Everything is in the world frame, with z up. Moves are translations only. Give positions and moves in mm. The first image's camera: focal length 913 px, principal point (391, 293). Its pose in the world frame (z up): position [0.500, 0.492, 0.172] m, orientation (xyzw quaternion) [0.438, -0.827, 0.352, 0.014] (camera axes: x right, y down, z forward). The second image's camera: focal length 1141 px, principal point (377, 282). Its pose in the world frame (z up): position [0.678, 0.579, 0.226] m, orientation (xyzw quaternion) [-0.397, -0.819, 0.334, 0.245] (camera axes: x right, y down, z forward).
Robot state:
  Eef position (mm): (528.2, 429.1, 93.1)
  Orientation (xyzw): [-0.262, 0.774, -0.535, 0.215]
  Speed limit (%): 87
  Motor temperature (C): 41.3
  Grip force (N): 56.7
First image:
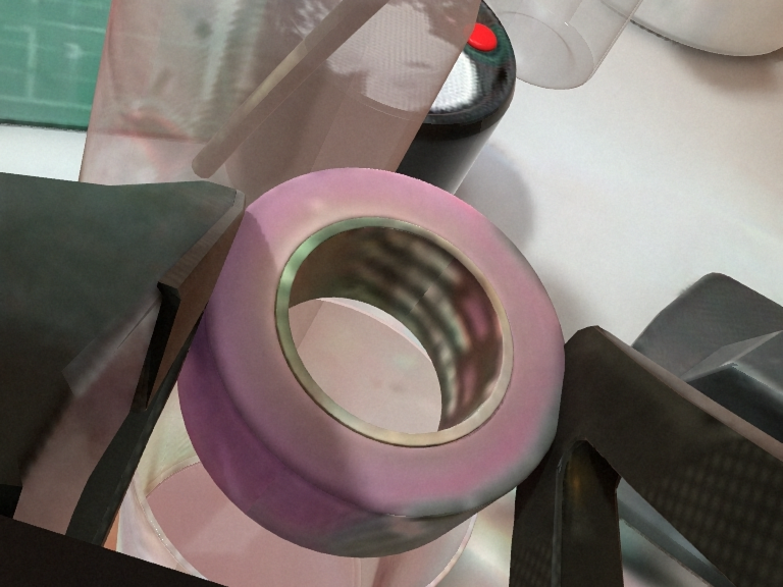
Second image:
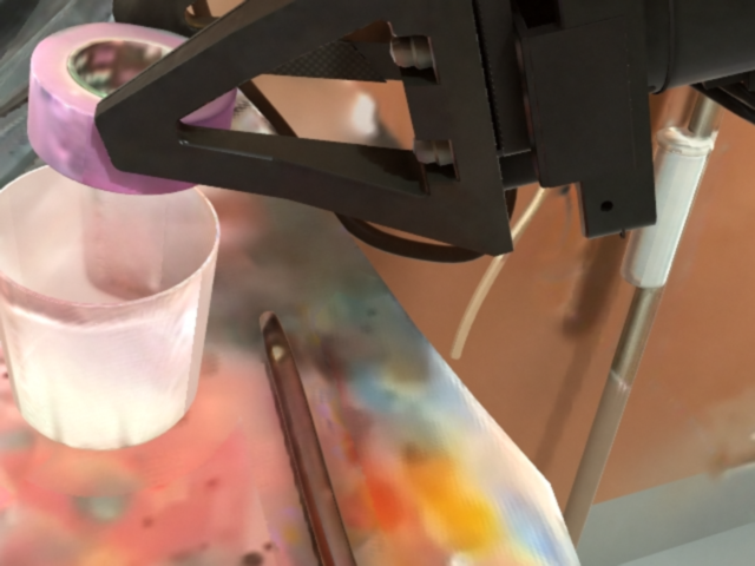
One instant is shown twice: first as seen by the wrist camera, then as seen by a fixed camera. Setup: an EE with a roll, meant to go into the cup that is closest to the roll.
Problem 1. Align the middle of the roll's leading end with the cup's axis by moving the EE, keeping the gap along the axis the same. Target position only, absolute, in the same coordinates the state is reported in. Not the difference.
(531.0, 423.1, 93.1)
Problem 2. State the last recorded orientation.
[-0.262, 0.774, -0.535, 0.215]
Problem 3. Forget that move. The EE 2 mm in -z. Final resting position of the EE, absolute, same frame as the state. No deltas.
(528.2, 429.1, 91.1)
